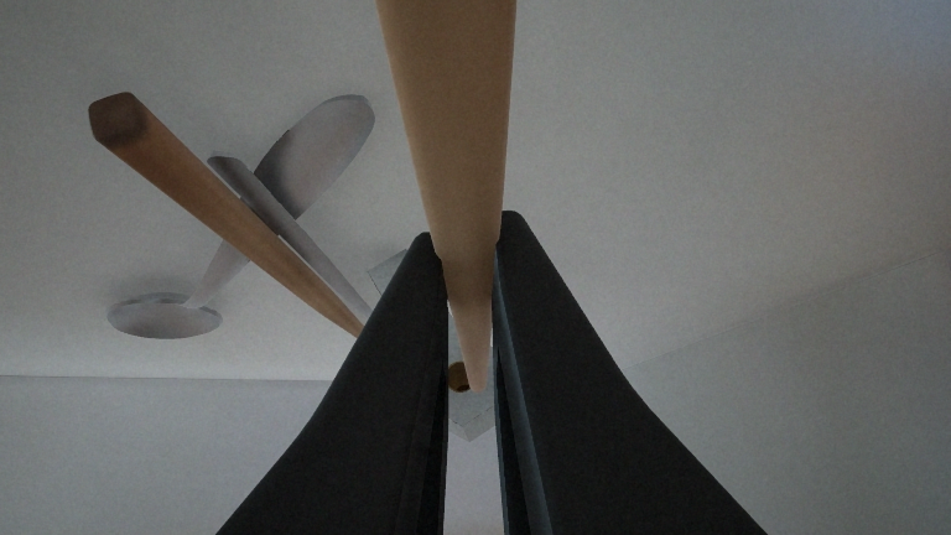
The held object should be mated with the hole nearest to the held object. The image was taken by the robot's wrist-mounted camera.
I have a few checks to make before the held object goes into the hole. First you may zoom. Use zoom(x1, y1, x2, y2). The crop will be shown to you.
zoom(400, 350, 530, 480)
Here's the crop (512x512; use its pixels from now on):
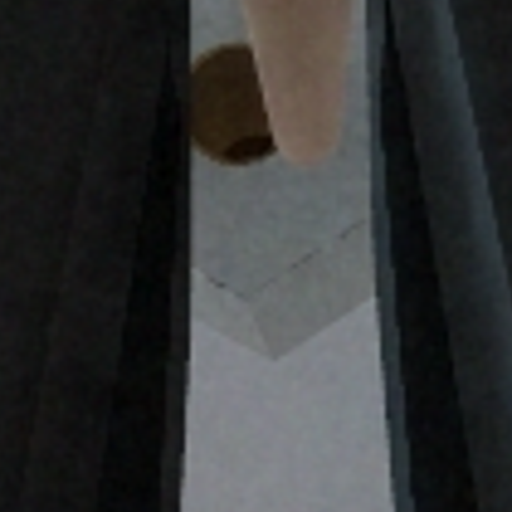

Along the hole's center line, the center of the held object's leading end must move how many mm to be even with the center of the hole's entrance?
Can't tell exactly from nearly end-on: probably 3 to 22 mm. A side view would settle it.

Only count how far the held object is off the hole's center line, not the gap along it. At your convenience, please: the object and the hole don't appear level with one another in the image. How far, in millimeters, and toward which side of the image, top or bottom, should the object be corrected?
Toward the top, 5 mm

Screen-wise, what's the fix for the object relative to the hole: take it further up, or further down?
Take it further up on the screen.
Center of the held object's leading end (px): (307, 133)
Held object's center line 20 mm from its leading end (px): (303, 76)
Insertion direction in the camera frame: [0.02, 0.35, 0.94]
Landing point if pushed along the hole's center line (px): (311, 168)
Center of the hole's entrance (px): (238, 103)
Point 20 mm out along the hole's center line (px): (224, 49)
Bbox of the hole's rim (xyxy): [182, 48, 294, 159]

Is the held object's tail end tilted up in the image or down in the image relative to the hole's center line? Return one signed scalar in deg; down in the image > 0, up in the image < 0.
-0.2
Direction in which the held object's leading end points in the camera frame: [0.02, 0.35, 0.94]
